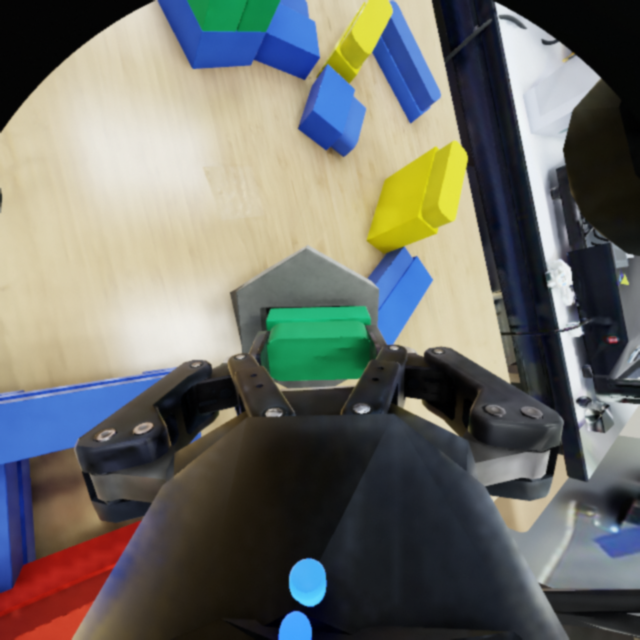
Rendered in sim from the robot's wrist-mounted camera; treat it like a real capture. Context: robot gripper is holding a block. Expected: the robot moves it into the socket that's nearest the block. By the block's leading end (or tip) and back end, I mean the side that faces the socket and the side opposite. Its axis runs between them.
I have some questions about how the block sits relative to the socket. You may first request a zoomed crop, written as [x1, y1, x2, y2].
[240, 230, 430, 420]
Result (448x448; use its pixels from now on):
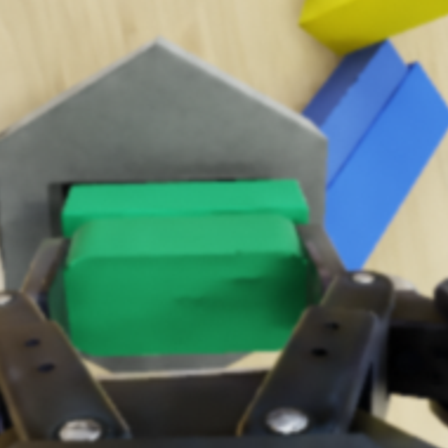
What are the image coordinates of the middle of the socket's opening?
(162, 235)
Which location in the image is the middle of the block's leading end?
(185, 233)
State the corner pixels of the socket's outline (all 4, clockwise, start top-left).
(47, 182), (273, 178), (271, 285), (55, 290)
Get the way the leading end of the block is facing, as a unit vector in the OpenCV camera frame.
[-0.02, -0.41, 0.91]
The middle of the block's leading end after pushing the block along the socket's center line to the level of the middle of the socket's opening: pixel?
(185, 225)
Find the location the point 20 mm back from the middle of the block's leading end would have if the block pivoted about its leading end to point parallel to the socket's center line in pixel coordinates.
(185, 258)
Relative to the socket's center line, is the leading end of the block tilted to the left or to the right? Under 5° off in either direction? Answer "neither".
neither
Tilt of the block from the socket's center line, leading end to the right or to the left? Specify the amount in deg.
Left, 1°
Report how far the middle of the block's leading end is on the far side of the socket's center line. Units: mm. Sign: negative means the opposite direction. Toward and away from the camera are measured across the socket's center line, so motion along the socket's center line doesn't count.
-3.3
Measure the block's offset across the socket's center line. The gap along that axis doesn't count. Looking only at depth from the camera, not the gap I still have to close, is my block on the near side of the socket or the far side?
It's on the near side.
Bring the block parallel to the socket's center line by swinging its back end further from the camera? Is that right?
No
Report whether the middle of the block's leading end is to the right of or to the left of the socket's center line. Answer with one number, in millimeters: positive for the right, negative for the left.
6.7
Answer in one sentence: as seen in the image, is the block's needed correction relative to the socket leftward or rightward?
Its needed correction is leftward.
